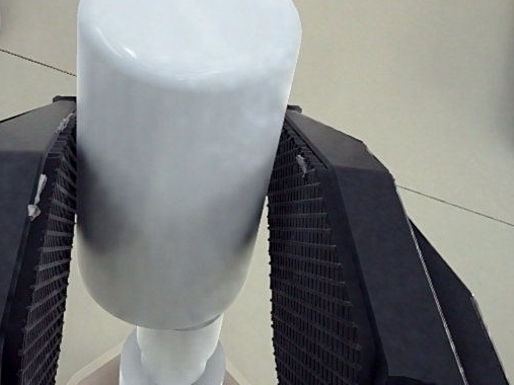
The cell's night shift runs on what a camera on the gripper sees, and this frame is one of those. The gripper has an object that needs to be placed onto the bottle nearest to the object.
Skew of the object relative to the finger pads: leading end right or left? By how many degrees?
right, 1°
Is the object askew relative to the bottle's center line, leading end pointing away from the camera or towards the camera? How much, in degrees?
towards, 1°
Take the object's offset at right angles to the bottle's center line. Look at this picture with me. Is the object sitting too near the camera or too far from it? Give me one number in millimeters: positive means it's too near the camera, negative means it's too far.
+7 mm
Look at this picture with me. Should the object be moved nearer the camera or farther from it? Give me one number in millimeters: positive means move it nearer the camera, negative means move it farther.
-7 mm
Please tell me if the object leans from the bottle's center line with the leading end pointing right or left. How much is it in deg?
0°
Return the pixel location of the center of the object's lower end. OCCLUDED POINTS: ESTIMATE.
[164, 256]
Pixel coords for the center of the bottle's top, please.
[184, 289]
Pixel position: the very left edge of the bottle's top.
[140, 283]
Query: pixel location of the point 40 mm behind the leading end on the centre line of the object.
[190, 21]
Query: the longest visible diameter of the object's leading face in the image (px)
173 px
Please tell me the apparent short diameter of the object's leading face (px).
139 px
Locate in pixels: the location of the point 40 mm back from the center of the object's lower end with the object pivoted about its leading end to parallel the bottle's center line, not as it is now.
[189, 27]
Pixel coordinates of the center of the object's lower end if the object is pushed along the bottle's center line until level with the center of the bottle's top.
[156, 322]
